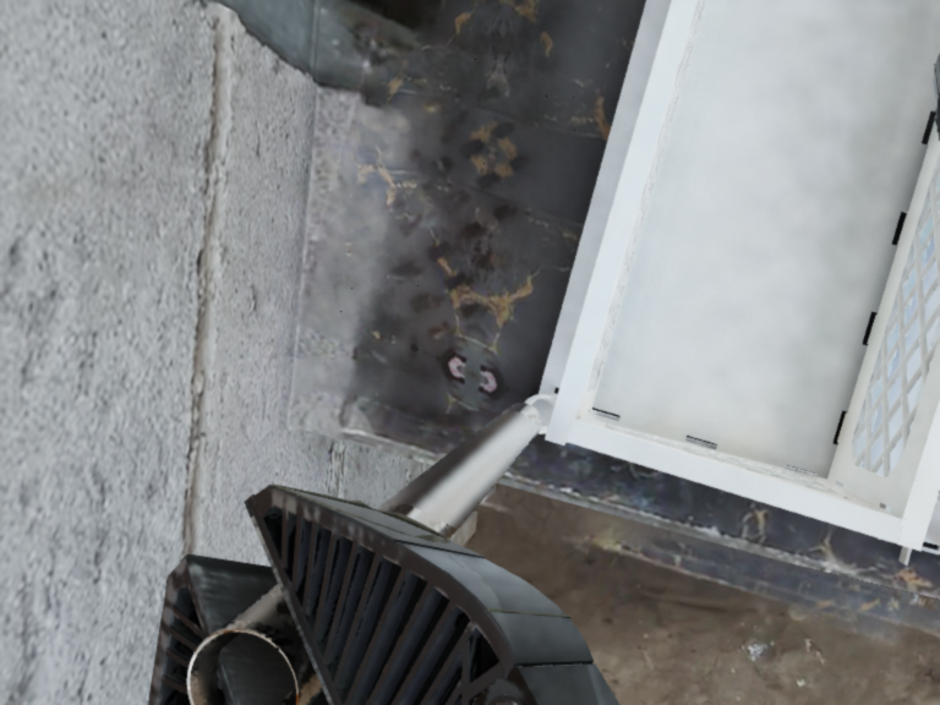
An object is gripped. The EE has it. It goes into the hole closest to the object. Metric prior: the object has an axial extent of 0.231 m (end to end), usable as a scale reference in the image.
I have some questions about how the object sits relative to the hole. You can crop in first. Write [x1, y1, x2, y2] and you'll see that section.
[480, 340, 610, 470]
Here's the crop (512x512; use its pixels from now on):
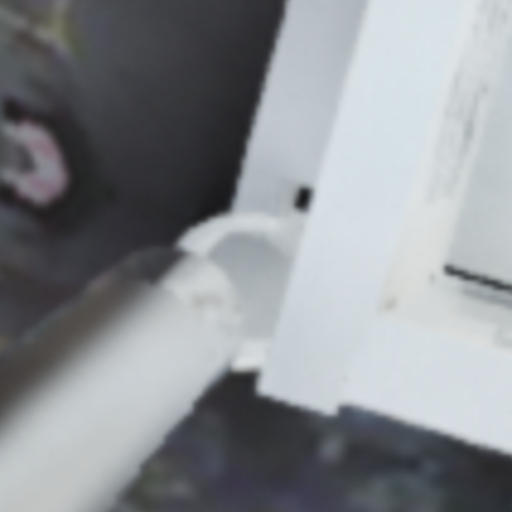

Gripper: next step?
Swing the object's back end 5 deg up in the image, pivoting on its leading end. Shift the object 0.003 m left and 0.002 m down in the image. Then guide it straight in.

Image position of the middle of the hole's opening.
(238, 292)

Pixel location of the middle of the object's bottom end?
(166, 323)

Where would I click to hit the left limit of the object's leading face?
(89, 322)

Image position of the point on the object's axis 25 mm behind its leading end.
(125, 362)

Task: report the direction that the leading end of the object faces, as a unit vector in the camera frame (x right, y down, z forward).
[0.21, -0.06, 0.98]

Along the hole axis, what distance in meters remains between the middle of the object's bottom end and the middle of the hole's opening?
Unclear from nearly end-on: probably 0.083 to 0.127 m. A side view would help.

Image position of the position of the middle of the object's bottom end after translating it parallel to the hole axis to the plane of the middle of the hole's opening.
(258, 277)
